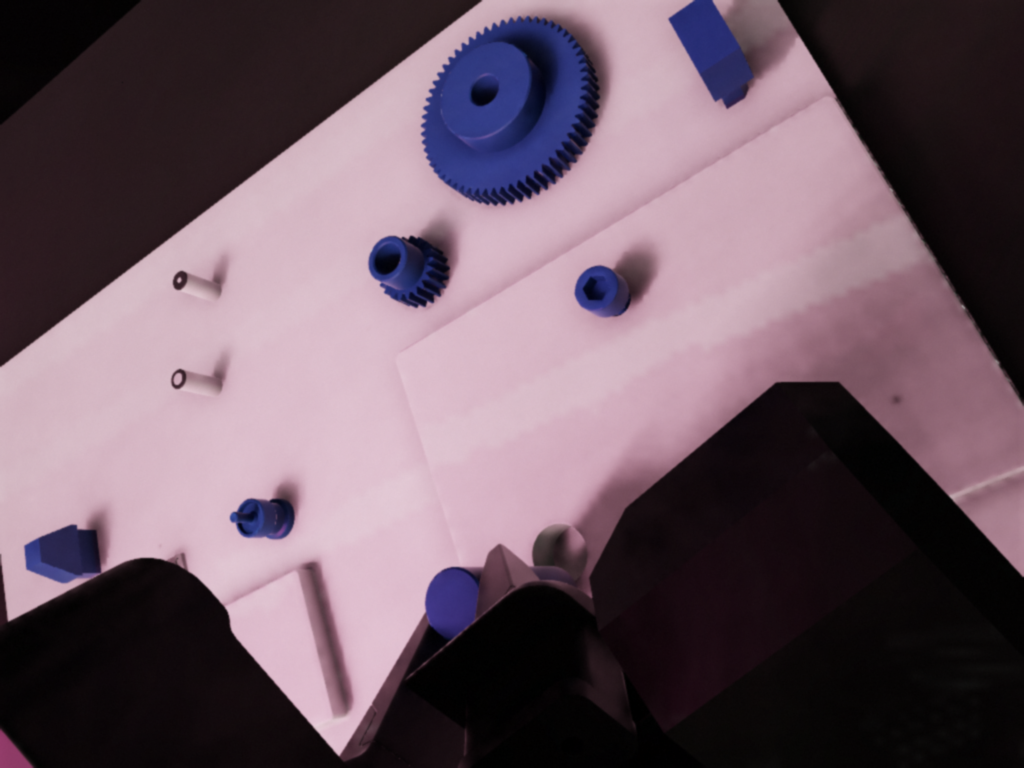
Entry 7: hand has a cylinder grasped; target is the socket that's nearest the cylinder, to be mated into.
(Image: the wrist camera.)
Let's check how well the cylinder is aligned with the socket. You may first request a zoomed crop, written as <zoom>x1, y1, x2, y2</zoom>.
<zoom>400, 450, 670, 720</zoom>
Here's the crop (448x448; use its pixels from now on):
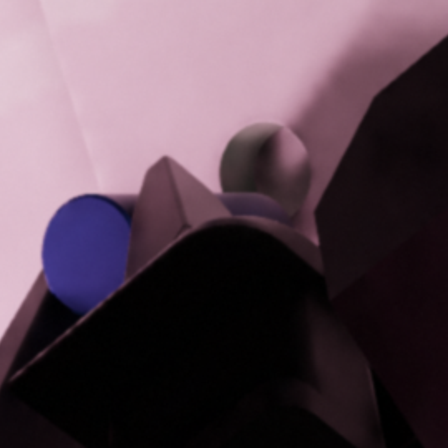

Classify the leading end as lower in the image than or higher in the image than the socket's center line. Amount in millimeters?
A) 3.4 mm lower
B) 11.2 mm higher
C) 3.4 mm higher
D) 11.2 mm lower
D

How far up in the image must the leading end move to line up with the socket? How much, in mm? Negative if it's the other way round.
11.2

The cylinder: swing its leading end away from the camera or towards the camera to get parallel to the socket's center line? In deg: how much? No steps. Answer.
away, 1 degree

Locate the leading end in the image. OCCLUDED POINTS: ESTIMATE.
[253, 242]

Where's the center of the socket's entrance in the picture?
[264, 173]

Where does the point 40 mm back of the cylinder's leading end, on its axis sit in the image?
[123, 251]

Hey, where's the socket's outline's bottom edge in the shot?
[266, 225]

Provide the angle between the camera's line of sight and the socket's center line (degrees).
25 degrees

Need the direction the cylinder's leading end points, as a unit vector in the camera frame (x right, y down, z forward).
[0.49, 0.18, 0.85]

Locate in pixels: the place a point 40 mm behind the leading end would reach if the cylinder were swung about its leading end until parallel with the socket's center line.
[129, 253]

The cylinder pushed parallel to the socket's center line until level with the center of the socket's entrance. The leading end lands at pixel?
[262, 241]
